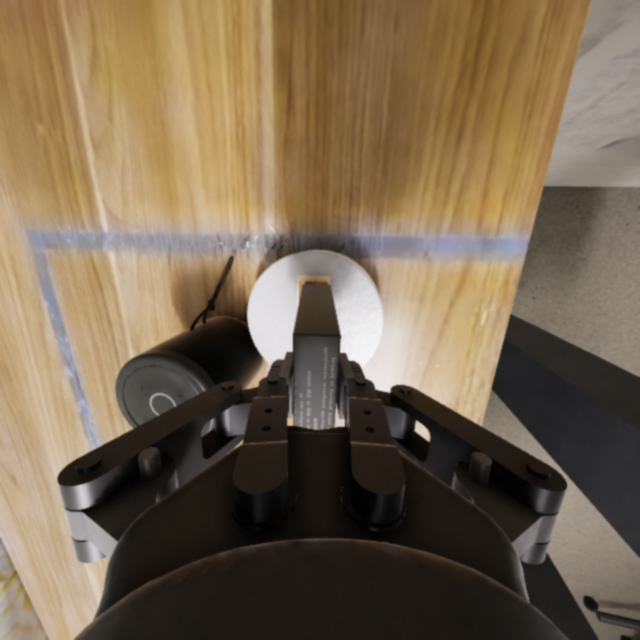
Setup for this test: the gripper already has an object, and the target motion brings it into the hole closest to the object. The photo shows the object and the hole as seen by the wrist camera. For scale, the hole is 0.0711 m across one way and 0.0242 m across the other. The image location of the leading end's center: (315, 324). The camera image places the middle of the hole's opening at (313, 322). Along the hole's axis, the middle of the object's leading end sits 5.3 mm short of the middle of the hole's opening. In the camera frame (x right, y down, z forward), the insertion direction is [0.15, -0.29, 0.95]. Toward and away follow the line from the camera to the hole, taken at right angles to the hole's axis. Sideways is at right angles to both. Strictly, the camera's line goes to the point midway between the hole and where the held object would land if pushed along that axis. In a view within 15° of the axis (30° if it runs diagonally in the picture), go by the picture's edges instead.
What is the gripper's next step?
Swing the object's back end 11° to the left, pivoting on its leading end. Move the object 2.6 mm to the left and 1.5 mm further from the camera. Then push it straight in.
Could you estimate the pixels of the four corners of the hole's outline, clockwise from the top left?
(298, 280), (328, 282), (326, 361), (299, 359)
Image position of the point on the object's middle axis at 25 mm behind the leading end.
(315, 338)
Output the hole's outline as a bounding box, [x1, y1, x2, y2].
[298, 280, 328, 361]
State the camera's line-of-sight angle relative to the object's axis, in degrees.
23
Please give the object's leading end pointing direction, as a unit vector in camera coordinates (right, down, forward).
[-0.01, -0.38, 0.93]
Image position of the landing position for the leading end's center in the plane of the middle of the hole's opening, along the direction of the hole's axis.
(316, 322)
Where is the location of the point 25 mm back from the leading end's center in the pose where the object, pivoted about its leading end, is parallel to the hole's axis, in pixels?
(309, 335)
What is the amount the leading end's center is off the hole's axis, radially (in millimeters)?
3.0
